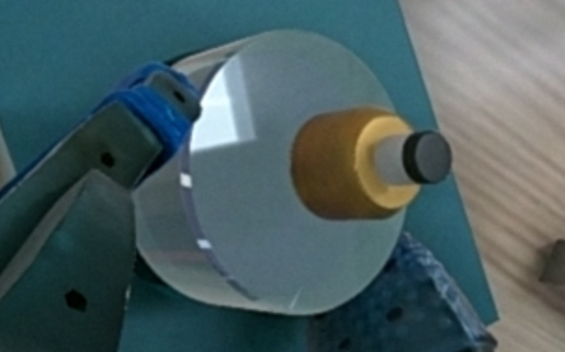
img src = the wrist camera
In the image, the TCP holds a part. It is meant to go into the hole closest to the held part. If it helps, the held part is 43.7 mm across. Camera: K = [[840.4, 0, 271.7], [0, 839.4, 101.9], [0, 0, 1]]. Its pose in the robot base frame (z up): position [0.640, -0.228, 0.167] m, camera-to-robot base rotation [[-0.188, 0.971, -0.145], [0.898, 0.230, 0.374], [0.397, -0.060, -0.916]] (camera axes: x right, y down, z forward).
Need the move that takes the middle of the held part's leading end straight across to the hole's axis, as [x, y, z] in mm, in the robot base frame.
[0.0, -0.1, 0.0]
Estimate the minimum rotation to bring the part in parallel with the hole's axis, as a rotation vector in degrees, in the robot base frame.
[11, 6, 0]
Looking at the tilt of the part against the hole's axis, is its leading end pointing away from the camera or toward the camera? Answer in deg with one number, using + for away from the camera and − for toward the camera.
-12.2
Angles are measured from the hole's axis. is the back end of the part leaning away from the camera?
yes
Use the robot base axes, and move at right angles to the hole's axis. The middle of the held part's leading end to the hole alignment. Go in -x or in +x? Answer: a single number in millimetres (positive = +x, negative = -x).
0.0
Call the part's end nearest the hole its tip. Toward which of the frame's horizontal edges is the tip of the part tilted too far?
Toward the bottom edge
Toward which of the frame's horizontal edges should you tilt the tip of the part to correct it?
Toward the top edge
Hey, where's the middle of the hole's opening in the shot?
[220, 174]
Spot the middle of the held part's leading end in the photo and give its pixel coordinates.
[231, 175]
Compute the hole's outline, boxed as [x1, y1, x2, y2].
[94, 50, 331, 302]
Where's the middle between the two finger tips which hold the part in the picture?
[267, 143]
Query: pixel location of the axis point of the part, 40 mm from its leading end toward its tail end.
[392, 160]
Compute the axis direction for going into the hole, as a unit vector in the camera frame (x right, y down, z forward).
[-0.40, 0.06, 0.92]
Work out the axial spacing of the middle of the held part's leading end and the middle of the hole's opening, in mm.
5.4 mm
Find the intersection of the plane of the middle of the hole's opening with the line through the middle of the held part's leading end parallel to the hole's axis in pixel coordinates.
[220, 175]
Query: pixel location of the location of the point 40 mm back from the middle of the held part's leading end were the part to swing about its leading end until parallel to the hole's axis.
[339, 182]
